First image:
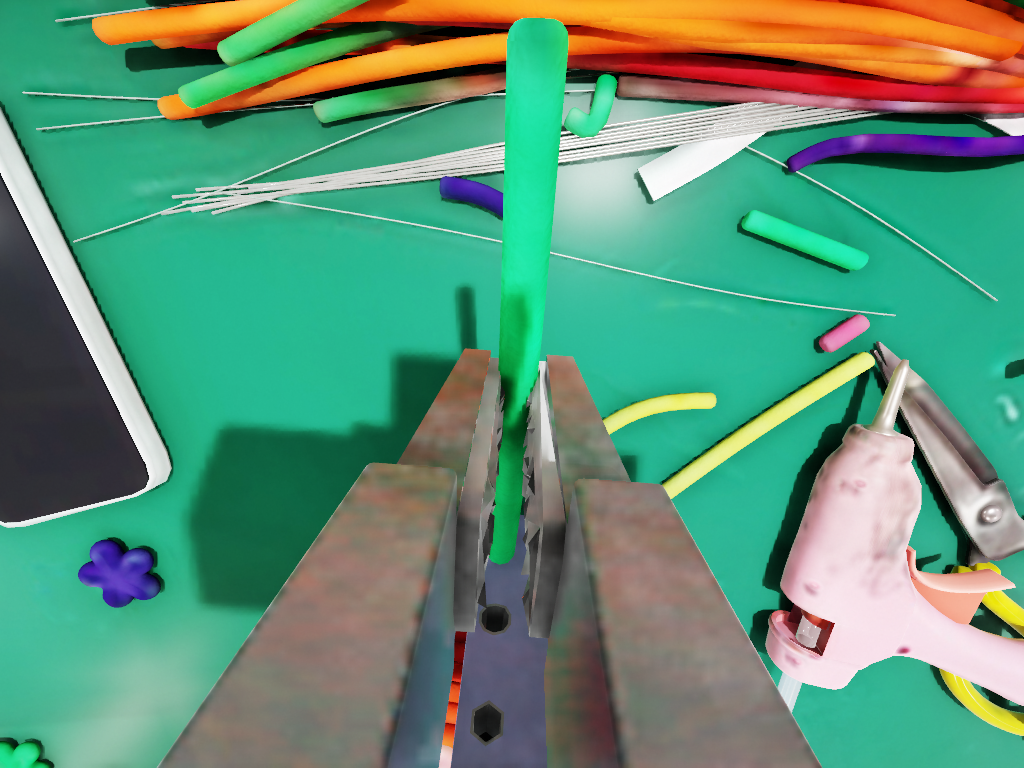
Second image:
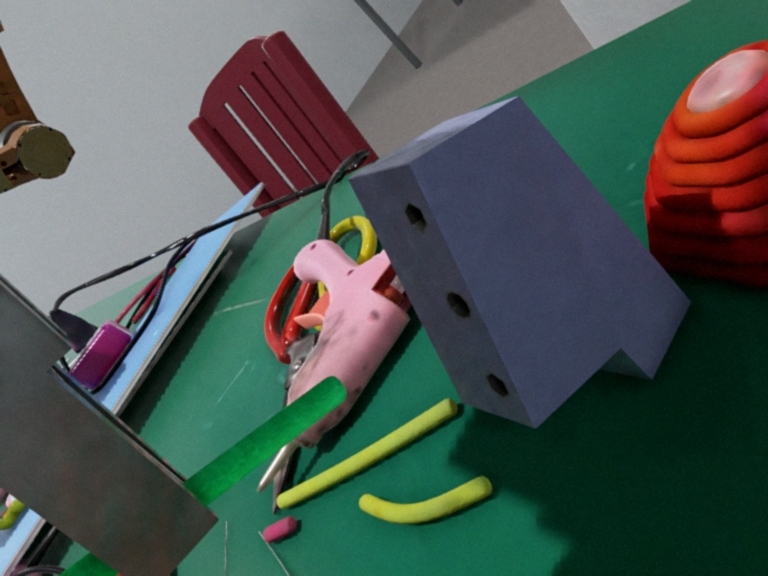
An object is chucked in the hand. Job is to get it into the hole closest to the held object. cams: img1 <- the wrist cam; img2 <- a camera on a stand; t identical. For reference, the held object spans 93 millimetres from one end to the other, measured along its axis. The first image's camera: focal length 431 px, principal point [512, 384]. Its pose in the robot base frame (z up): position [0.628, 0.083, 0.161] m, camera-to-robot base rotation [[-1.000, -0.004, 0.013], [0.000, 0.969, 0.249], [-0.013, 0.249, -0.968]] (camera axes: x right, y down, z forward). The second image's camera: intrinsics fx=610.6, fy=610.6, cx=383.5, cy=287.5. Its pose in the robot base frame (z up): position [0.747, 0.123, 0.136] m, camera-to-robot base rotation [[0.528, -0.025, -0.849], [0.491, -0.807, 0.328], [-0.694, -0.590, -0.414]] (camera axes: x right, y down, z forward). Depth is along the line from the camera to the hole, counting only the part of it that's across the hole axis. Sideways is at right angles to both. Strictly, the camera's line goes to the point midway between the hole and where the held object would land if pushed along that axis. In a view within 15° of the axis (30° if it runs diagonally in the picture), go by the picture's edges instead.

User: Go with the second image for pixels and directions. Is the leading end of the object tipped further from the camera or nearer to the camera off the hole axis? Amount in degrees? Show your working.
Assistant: Leading end at [341, 384]
50 mm back along its center line: [124, 549]
If it were straight, that would be at [124, 548]
The difference has a component of 0.4 px nearer to the camera
At about 0.82 px/mm, that's 0.4 / 0.82 = 0.5 mm
Its back end leans asin(0.5 / 50) = 1° that way, so its leading end points further from the camera
=> 1° further
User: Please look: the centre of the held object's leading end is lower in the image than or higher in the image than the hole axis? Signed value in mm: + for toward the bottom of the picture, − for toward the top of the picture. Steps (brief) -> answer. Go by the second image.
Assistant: Leading end at [341, 384], hole at [458, 305]
Gap along the axis ≈ 34.5 mm
Pushed straight in, it lands at [455, 297]
Its miss has a component of 8.1 px toward the top of the picture
Scale that way ≈ 4.26 px/mm
Offset = 8.1 / 4.26 = 1.9 mm
=> -1.9
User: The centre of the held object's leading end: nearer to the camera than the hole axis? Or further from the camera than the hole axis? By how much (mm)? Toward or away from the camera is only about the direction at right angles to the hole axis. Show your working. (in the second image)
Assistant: The second image: leading end at [341, 384], hole at [458, 305]
The first image: leading end at [500, 554], hole at [495, 618]
Let g be the gap along the axis, d the offset away from the second image's camera, and s the offset downward in the second image
s ≈ -1.9 mm
In the second image it looks 29.9 mm out along the axis: 0.88 g + 0.47 d = 29.9
In the first image it looks -0.2 mm across the axis (right is positive): 0.91 d - 0.42 s = -0.2
Solving: g = 34.6 mm, d = -1.1 mm
=> 1.1 mm nearer
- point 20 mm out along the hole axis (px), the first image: [498, 579]
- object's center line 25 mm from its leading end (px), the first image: [505, 480]
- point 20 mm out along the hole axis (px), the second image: [395, 353]
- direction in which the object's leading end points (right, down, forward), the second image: [0.75, -0.53, 0.41]
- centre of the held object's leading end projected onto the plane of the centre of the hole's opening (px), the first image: [493, 626]
